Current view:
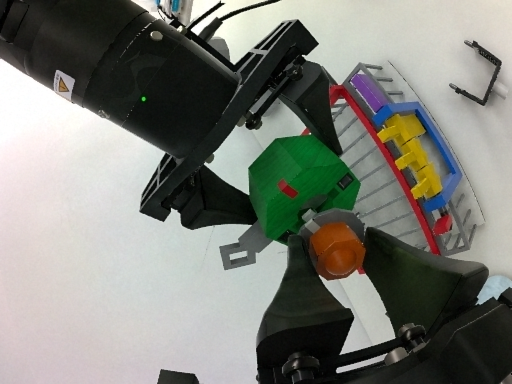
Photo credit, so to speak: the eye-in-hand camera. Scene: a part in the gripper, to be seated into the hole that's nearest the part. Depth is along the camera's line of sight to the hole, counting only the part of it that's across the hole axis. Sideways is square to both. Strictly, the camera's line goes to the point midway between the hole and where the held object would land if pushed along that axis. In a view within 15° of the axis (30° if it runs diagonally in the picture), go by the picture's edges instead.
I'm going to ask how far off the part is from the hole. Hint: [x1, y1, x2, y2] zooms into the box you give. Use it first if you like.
[240, 160, 380, 300]
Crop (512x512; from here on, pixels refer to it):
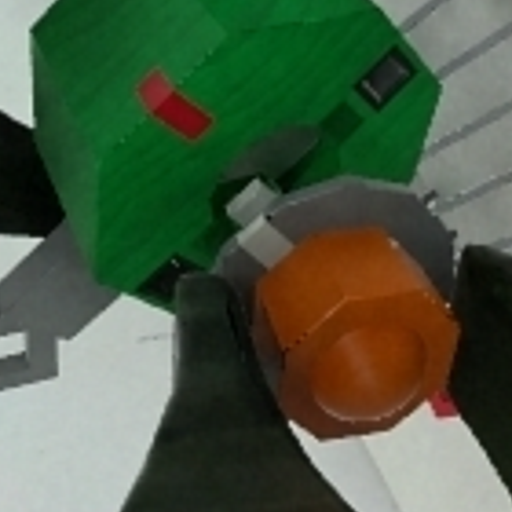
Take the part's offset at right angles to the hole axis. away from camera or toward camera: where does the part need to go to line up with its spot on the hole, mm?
toward camera, 3 mm
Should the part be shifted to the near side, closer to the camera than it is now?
Yes
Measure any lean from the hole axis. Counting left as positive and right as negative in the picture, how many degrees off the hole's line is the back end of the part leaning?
4°
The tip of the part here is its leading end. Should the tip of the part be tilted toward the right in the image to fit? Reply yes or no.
no
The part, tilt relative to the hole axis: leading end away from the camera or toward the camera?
away
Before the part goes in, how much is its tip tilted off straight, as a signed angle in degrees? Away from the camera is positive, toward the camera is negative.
+20°
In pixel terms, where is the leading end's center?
[307, 248]
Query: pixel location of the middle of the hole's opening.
[277, 183]
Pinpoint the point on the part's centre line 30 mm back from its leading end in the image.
[365, 362]
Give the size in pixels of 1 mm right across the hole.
5.8
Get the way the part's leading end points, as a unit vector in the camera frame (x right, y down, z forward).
[-0.03, -0.40, 0.92]
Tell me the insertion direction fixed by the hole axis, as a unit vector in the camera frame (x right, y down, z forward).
[-0.29, -0.59, 0.76]
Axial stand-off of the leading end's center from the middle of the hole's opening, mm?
12 mm
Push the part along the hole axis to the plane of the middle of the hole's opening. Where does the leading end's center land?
[273, 199]
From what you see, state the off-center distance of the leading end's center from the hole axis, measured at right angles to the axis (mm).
4 mm
